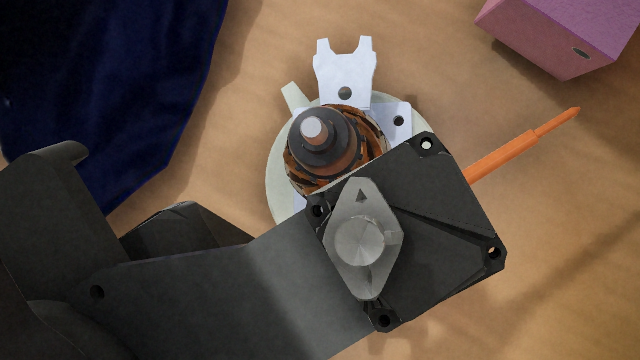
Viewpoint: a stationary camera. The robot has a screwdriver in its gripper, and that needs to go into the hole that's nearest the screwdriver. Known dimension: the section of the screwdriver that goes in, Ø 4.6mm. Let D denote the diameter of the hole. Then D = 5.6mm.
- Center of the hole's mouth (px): [581, 53]
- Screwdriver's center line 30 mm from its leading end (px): [488, 164]
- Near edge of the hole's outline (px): [582, 51]
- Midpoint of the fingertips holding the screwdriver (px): [292, 286]
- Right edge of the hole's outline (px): [590, 58]
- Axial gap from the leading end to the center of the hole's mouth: 0.0126 m
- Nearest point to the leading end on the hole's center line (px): [556, 91]
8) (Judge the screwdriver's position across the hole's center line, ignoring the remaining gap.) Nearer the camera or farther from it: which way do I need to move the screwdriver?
Nearer the camera.
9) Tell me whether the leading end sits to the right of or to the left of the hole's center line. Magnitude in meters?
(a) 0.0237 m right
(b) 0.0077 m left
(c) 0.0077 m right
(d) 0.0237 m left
c
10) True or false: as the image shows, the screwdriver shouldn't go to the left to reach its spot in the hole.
False
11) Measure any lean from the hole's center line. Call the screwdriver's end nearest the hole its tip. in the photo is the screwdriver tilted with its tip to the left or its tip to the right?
right
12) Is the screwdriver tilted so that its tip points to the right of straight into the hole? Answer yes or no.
yes
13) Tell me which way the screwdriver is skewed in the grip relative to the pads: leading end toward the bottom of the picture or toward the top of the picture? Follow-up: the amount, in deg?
0°
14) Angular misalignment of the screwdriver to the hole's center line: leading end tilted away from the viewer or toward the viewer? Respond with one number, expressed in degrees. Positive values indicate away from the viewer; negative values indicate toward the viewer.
4
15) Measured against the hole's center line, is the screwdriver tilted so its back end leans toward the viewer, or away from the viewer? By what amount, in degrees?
Toward, 4°
